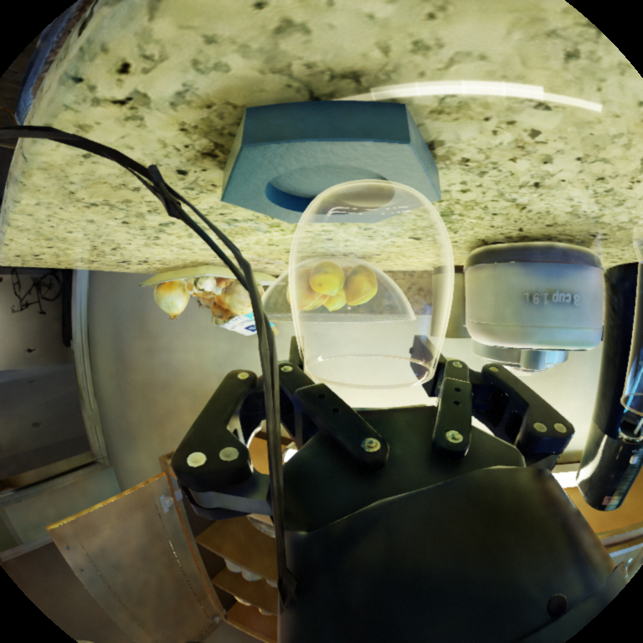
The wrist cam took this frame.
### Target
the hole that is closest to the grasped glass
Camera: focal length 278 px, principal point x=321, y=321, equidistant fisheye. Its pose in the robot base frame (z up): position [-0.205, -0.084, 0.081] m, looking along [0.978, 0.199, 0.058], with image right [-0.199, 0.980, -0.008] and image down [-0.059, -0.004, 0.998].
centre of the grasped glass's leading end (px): x=370, y=196
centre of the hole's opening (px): x=329, y=194
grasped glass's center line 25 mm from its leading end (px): x=371, y=241
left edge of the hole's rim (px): x=267, y=198
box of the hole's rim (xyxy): [264, 164, 394, 214]
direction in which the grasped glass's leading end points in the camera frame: [0.01, -1.00, -0.09]
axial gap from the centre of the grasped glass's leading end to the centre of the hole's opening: 3 mm
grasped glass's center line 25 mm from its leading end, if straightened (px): x=372, y=241
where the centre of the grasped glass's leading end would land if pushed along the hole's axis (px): x=370, y=191

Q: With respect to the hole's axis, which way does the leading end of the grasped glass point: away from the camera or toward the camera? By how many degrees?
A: 2 deg toward

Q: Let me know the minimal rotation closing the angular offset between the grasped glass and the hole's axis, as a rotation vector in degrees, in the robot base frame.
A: [0, -2, 0]

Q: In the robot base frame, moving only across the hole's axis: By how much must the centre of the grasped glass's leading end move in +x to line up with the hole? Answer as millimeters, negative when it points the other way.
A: 11

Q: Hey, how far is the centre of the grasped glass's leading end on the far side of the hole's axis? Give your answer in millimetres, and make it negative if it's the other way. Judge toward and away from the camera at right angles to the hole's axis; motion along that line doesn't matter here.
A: -5

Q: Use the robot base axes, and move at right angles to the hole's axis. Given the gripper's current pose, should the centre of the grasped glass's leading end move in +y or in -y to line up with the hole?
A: -y

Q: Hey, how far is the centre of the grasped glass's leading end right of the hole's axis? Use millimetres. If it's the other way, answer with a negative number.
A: 22

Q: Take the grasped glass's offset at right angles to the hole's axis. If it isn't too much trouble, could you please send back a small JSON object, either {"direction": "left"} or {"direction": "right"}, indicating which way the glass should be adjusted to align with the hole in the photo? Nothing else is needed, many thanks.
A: {"direction": "left"}
